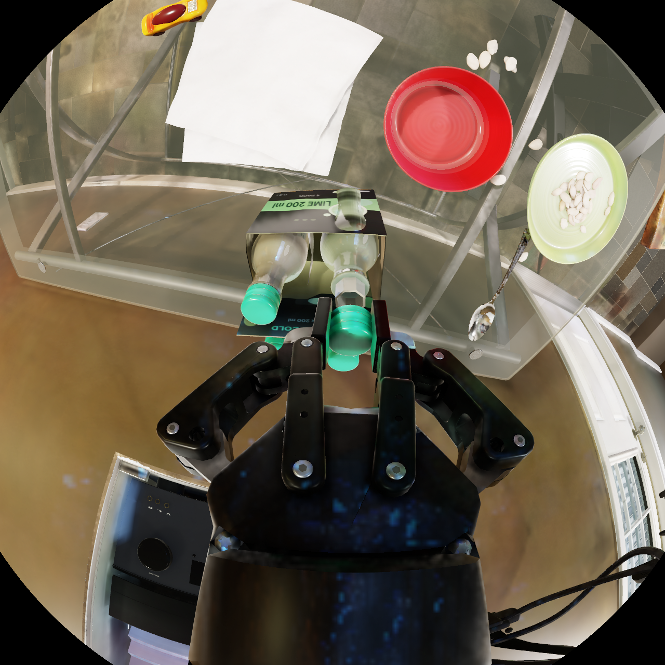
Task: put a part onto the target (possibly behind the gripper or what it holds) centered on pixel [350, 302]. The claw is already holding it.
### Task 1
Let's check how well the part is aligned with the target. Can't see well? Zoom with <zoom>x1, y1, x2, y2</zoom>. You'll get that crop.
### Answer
<zoom>310, 250, 430, 370</zoom>
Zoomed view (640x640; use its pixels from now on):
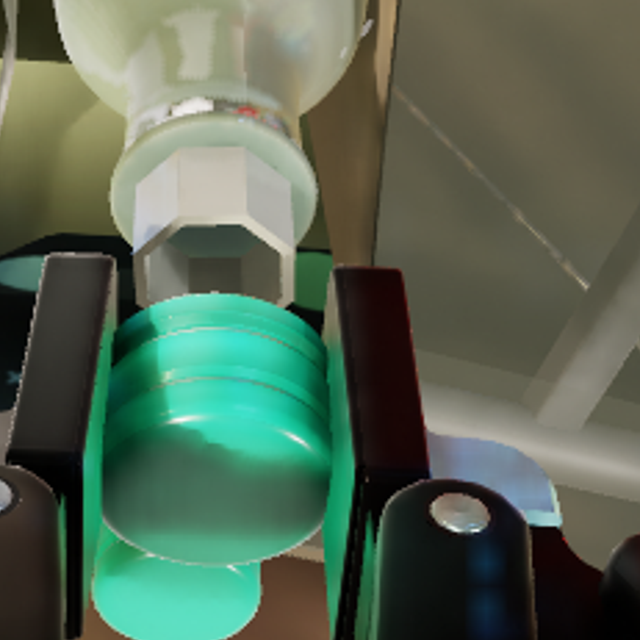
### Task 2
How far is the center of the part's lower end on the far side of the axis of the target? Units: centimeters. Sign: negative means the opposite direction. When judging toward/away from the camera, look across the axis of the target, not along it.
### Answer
-0.43
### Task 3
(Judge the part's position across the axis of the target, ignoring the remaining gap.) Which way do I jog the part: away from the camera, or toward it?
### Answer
away
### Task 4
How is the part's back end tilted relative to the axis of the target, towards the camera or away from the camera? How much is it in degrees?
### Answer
2 degrees away
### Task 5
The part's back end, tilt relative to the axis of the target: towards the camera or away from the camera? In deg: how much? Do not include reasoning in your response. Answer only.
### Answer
2 degrees away
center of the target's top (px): [214, 277]
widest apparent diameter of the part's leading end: 239 px
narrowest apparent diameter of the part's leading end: 163 px
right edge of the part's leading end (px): [334, 378]
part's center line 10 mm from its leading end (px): [214, 448]
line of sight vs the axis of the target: 41 degrees
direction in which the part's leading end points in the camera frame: [0.05, -0.76, 0.65]
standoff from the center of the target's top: 2.08 cm
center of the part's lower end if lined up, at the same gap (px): [213, 404]
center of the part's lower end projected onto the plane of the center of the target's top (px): [215, 250]
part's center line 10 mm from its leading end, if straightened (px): [214, 446]
